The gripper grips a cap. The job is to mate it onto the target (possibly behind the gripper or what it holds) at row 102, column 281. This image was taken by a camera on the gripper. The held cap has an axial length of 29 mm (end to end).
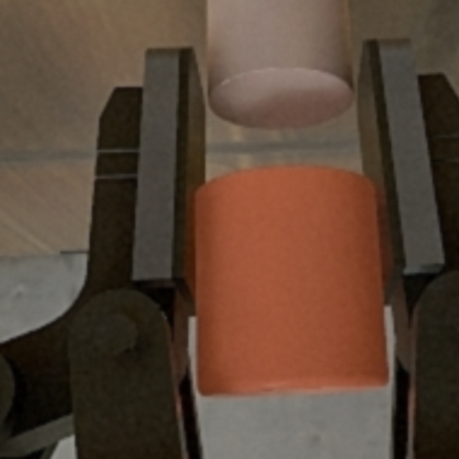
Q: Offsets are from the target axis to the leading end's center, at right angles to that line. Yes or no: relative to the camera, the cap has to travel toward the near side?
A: No

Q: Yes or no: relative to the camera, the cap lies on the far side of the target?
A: No
